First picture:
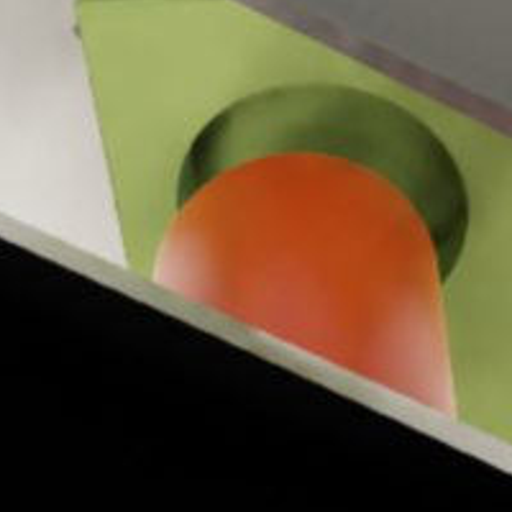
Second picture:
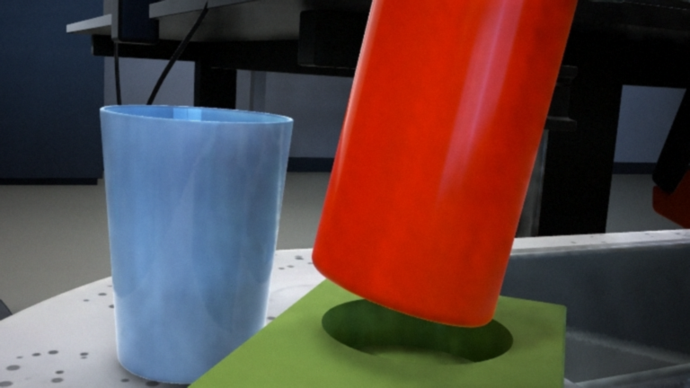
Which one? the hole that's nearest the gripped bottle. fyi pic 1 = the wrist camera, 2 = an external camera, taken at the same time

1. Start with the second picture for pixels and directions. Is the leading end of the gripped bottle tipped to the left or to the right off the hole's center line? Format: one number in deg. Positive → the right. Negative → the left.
-13

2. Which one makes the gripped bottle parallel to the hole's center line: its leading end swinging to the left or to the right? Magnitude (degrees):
13° right

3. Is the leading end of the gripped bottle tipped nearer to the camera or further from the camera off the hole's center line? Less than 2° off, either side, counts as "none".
Nearer

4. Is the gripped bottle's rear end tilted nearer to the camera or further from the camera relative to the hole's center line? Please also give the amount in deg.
6° further

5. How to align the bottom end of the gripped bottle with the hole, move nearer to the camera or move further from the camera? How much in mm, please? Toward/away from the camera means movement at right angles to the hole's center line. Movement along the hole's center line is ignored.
4 mm further

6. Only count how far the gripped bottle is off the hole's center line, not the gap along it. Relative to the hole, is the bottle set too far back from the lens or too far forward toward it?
Too far forward toward the lens, 4 mm.
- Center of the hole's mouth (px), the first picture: (321, 210)
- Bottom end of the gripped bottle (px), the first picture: (295, 280)
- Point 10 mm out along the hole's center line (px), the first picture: (310, 254)
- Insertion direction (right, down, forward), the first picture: [0.14, -0.55, 0.83]
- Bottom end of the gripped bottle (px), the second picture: (398, 293)
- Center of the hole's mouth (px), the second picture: (416, 327)
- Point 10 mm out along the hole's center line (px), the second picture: (420, 275)
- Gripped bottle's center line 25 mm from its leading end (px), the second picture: (442, 161)
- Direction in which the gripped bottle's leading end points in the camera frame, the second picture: [-0.30, 0.95, 0.08]
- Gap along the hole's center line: 8 mm
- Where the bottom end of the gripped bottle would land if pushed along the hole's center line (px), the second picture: (395, 333)
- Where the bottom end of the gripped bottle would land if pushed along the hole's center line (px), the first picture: (303, 247)
